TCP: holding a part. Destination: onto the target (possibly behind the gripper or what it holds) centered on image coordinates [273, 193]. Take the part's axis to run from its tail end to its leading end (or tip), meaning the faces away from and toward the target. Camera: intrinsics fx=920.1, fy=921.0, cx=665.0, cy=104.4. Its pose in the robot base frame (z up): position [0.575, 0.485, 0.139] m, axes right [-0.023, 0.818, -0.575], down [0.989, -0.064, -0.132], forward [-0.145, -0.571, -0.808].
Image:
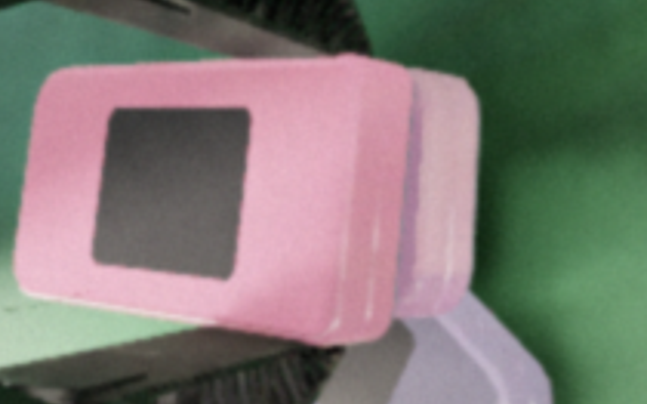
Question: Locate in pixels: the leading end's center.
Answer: x=232, y=192
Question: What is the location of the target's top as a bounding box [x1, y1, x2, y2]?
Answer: [149, 63, 431, 322]
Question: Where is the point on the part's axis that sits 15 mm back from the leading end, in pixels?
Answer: x=168, y=188
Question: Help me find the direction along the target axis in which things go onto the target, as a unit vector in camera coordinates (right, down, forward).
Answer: [0.57, 0.13, 0.81]
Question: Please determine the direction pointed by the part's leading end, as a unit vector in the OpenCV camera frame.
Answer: [0.47, 0.13, 0.87]
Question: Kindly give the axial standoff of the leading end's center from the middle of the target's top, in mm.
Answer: 14.7 mm
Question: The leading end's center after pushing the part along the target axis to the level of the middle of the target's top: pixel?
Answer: x=291, y=195
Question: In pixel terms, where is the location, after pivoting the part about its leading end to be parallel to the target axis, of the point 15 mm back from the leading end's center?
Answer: x=164, y=188
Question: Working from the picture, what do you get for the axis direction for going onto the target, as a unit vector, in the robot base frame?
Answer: [0.00, 0.00, -1.00]
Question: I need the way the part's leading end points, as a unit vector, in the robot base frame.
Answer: [-0.01, -0.12, -0.99]
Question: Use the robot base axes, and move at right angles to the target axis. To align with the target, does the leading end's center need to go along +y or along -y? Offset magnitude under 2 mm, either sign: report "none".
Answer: -y
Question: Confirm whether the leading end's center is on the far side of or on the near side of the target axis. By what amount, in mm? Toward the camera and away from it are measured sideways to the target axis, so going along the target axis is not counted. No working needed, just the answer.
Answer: Near side, 7.6 mm
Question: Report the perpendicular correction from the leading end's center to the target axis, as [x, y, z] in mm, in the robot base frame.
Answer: [-0.7, -7.6, 0.0]
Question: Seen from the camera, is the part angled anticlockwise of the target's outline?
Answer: No
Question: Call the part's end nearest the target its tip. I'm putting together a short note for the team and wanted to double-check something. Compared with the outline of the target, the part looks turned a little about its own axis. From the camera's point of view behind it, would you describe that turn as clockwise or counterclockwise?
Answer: Clockwise
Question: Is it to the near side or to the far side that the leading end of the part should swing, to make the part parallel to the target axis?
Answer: Near side
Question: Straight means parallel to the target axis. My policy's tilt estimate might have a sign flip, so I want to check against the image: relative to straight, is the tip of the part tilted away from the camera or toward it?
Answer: The tip is tilted away from the camera.
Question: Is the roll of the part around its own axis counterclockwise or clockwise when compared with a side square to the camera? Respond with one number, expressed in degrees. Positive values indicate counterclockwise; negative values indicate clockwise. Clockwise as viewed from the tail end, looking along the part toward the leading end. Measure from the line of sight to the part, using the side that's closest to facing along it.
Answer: 0
